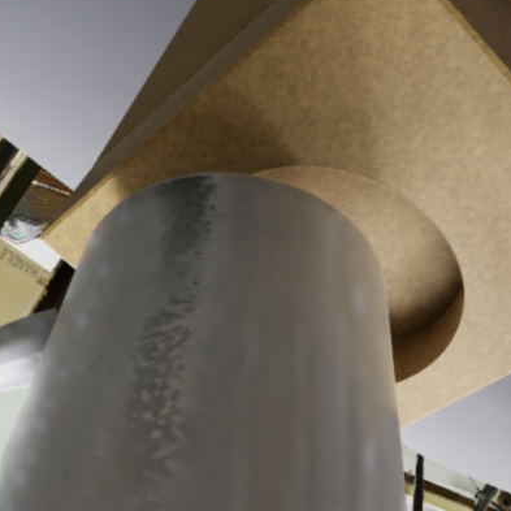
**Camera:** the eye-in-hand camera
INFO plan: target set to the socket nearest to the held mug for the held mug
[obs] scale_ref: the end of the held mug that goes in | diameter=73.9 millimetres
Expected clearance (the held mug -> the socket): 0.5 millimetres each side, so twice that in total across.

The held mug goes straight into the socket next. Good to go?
No. Swing the held mug's back end 12° to the left and 5° nearer to the camera, pivoting on its leading end. Move the held mug 20.6 mm to the right and 7.8 mm further from the camera. Then push it straight in.
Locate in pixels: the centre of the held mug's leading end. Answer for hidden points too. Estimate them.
(235, 282)
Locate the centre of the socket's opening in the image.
(321, 288)
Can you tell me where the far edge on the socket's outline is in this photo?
(282, 379)
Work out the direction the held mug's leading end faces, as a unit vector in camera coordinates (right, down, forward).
[0.01, -0.69, 0.73]
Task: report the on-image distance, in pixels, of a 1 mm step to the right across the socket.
3.8
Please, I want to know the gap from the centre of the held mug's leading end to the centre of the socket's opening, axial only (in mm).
18.4
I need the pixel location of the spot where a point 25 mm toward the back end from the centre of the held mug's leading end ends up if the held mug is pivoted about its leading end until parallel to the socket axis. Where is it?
(204, 352)
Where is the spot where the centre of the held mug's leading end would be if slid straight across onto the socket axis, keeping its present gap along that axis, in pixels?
(306, 334)
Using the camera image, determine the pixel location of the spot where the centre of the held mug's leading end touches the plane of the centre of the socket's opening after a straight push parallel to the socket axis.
(255, 238)
